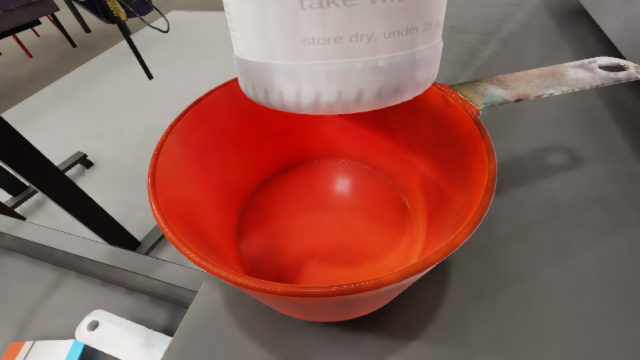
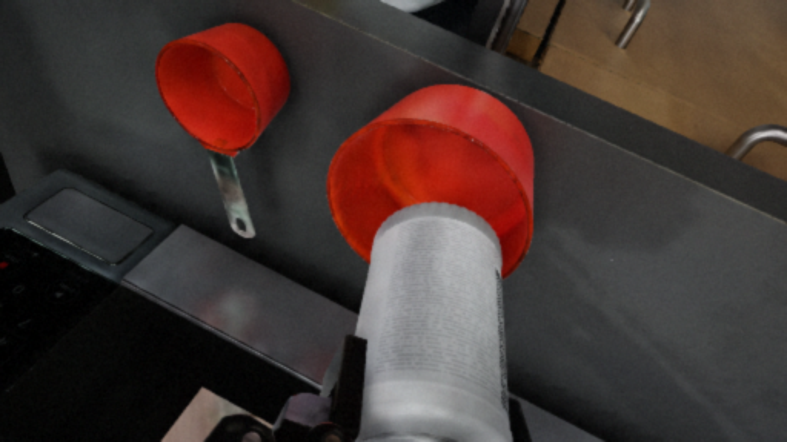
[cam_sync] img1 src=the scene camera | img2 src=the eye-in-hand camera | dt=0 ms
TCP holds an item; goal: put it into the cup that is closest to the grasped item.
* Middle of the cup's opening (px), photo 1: [317, 133]
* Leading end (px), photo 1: [336, 83]
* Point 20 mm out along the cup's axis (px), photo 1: [310, 66]
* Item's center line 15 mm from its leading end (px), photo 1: [334, 24]
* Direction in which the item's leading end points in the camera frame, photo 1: [0.07, 0.82, 0.57]
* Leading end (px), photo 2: [436, 247]
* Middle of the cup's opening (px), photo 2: [423, 217]
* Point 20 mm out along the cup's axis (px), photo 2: [407, 246]
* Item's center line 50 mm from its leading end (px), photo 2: [428, 345]
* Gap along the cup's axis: 9.7 mm
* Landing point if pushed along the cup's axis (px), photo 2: [443, 232]
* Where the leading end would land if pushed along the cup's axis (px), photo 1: [337, 112]
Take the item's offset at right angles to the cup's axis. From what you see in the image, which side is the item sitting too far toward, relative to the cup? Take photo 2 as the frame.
The right
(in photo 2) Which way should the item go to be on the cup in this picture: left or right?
left
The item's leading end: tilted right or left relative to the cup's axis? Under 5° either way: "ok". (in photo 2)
Left
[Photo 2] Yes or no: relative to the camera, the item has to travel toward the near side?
Yes
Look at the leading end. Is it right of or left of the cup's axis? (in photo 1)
Right
